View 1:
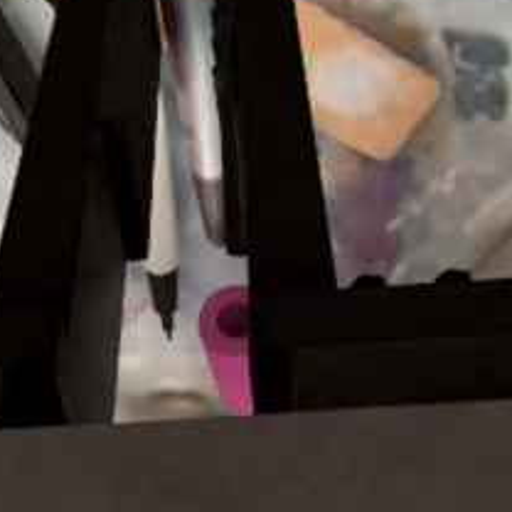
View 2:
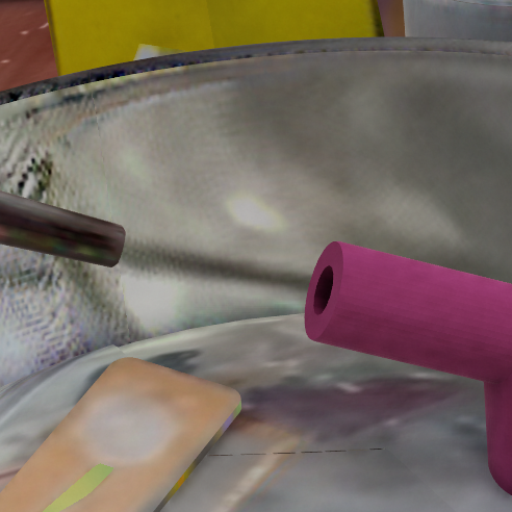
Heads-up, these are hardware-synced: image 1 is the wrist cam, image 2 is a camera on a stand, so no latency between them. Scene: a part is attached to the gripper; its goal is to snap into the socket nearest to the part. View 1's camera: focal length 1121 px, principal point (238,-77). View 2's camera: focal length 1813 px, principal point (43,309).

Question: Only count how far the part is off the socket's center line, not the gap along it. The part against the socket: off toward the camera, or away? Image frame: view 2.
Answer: away
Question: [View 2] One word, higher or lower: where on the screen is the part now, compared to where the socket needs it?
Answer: lower
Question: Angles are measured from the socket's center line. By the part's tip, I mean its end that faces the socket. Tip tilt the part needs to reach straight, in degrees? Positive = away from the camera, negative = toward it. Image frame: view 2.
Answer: +3°
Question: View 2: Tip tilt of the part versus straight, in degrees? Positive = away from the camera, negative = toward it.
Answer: -3°
